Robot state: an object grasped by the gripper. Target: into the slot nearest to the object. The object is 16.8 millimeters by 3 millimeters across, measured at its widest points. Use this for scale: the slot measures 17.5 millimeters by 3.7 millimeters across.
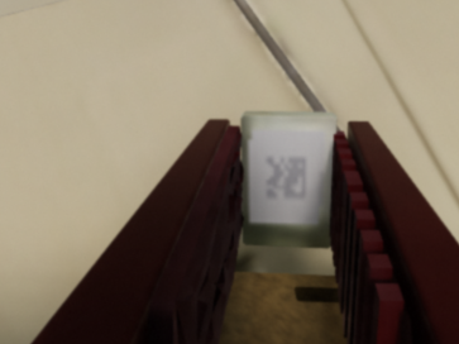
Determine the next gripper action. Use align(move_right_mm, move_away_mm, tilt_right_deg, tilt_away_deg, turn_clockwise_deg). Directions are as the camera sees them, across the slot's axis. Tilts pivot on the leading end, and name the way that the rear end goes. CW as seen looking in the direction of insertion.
align(11.7, -0.3, 8, 1, -9)
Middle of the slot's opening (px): (340, 295)
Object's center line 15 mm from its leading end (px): (288, 170)
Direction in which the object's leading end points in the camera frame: [-0.02, 0.97, 0.22]
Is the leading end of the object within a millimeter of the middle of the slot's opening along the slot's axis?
No
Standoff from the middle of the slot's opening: 7.7 mm
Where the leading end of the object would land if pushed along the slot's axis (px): (280, 278)
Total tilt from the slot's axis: 8°
